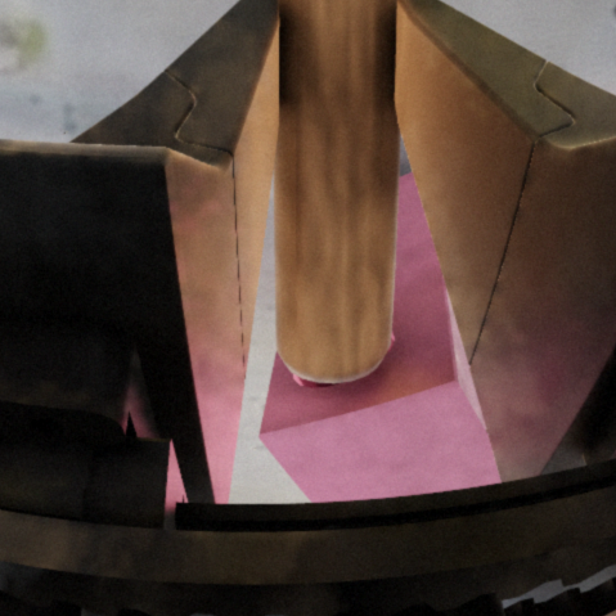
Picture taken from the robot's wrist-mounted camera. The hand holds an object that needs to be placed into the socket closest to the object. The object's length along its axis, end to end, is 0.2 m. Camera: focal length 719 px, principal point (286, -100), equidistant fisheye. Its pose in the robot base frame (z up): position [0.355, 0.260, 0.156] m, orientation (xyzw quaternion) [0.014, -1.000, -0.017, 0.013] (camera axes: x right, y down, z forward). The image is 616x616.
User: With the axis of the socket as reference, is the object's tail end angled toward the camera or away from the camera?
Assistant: Toward
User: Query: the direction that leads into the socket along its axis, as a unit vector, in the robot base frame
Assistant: [-0.47, 0.88, 0.00]
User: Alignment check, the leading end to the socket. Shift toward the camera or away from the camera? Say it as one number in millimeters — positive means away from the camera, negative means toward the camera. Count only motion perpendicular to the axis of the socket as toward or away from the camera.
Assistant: +6.5
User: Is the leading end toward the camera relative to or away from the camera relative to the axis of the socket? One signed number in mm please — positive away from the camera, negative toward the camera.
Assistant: -6.5
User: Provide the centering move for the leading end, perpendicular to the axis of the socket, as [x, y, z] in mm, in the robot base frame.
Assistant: [-0.6, -0.3, -6.9]
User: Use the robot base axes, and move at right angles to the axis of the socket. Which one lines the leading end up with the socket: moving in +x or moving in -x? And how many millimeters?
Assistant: 0.6 mm -x
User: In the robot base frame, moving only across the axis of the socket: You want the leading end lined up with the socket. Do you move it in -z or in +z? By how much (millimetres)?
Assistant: 6.9 mm -z
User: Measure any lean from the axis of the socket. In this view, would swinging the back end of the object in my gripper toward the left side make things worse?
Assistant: No
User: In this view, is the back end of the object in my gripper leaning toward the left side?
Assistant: No
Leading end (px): (332, 362)
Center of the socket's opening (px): (343, 355)
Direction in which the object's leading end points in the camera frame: [0.02, 0.99, 0.15]
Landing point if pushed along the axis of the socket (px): (342, 377)
